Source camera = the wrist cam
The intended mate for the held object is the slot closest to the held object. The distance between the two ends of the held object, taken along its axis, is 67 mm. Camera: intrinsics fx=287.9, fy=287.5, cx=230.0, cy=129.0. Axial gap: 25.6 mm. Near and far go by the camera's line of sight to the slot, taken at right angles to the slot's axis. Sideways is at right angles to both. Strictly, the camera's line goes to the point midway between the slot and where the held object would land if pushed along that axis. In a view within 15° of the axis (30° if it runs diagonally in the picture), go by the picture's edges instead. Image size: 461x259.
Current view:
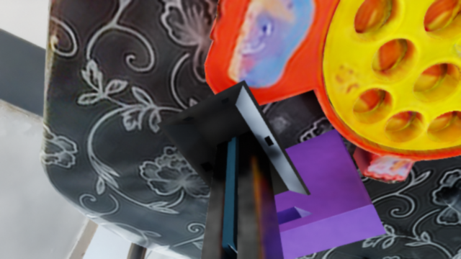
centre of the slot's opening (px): (278, 218)
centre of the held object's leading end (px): (271, 201)
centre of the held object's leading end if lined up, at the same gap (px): (258, 191)
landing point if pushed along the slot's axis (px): (291, 229)
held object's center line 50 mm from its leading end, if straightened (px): (219, 131)

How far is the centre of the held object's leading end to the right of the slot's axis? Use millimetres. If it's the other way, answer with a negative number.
2

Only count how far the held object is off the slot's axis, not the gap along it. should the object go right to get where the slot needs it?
no

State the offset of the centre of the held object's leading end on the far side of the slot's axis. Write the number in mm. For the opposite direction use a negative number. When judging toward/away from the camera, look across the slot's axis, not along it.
-12

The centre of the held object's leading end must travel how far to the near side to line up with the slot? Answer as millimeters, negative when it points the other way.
-12
